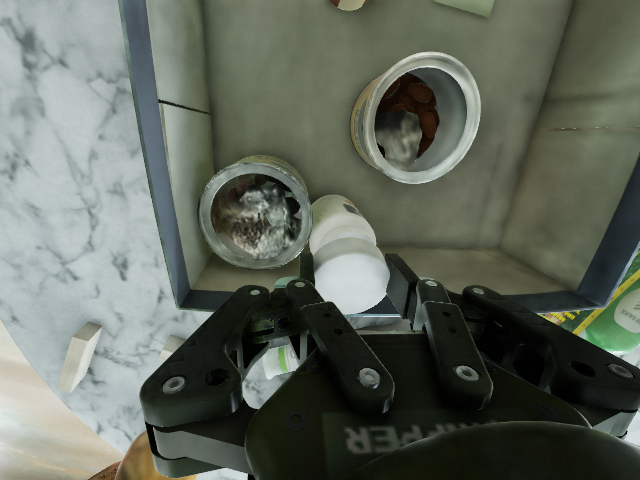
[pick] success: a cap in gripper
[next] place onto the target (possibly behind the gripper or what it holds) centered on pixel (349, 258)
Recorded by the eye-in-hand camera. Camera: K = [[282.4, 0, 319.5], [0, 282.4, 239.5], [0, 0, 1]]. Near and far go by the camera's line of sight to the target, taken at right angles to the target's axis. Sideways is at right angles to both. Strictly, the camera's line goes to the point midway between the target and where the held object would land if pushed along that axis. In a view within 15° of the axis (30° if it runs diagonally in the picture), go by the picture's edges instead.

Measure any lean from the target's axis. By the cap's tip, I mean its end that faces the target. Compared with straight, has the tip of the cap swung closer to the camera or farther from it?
closer
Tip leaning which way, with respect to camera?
Toward the camera.
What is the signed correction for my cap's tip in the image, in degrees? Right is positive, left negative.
-6°
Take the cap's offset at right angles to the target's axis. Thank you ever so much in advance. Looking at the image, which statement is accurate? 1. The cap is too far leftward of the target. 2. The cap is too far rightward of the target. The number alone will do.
1
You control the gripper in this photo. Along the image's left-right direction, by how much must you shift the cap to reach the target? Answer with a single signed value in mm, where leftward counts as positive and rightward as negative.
-4.2 mm
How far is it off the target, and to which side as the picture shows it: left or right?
4.2 mm to the left
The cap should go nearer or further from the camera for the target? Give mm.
Further, 6.8 mm.
